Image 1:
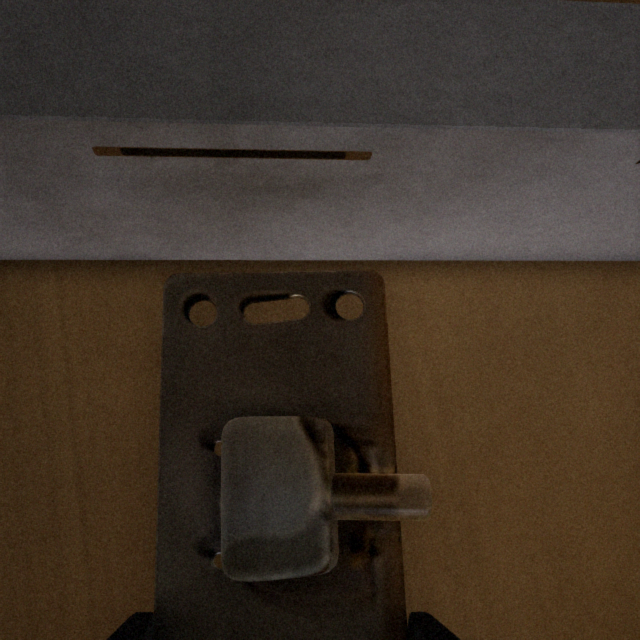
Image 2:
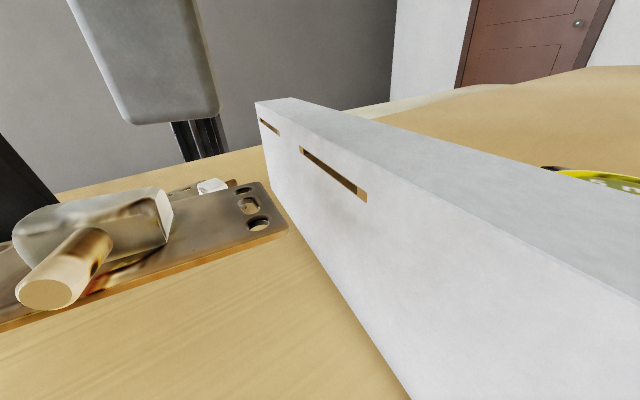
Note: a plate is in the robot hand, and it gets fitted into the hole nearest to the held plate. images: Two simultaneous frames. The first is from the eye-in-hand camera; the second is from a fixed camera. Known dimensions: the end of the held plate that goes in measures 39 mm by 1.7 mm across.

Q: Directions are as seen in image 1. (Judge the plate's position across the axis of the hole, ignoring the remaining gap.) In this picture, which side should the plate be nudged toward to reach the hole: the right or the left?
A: It should be nudged toward the left.
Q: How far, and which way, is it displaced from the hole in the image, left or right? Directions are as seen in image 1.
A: 6.4 mm right
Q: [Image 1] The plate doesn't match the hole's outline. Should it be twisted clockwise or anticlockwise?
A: clockwise
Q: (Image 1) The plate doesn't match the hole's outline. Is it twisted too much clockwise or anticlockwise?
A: anticlockwise
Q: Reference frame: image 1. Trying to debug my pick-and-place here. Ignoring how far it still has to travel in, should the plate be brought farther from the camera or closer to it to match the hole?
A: Closer
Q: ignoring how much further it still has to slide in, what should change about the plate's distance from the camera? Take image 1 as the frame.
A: make it closer
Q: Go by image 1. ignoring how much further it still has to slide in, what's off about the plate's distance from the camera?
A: it's too far
